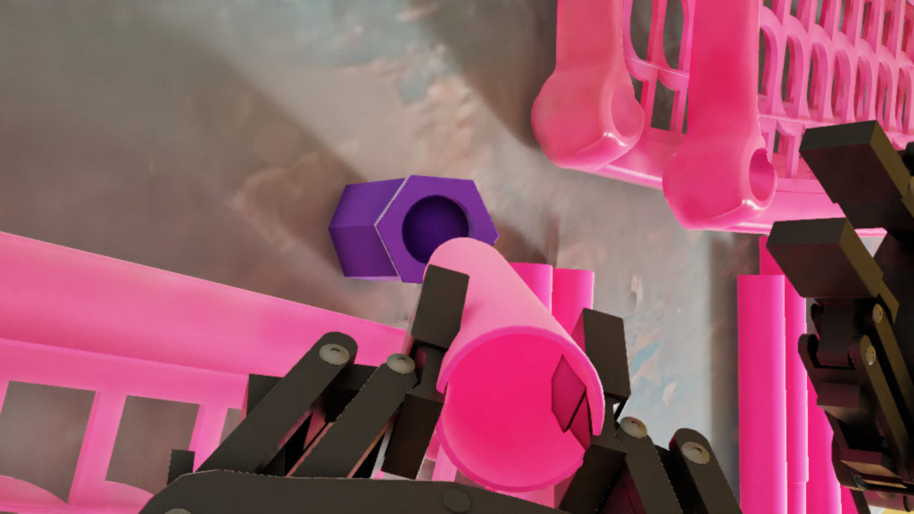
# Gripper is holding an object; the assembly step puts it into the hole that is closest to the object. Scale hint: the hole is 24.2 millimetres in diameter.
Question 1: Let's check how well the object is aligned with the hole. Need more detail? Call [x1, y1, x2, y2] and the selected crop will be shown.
[360, 150, 620, 410]
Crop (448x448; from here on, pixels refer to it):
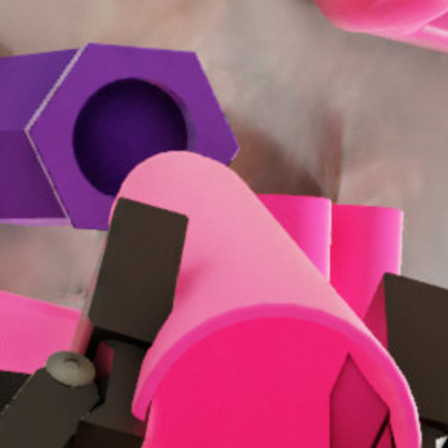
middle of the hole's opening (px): (135, 140)
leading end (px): (177, 213)
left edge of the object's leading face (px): (114, 213)
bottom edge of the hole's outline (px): (135, 202)
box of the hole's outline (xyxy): [72, 77, 197, 202]
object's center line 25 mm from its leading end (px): (185, 231)
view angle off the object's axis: 8°
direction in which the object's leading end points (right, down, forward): [-0.04, -0.11, 0.99]
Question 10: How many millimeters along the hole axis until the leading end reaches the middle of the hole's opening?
Unclear when looking along the axis: probably 7 to 42 mm. A side view would settle it.
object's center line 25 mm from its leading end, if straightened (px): (194, 222)
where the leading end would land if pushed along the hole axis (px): (164, 205)
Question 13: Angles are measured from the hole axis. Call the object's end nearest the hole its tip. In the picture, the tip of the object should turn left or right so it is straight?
left
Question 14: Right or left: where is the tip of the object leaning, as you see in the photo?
right
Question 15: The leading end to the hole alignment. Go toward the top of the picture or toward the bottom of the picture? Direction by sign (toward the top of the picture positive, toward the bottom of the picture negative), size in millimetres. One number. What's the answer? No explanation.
+12.8
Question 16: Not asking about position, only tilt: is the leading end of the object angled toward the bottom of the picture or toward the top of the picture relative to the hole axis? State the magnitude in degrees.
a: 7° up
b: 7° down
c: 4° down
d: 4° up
d
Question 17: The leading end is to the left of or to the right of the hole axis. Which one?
right
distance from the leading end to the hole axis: 14.0 mm
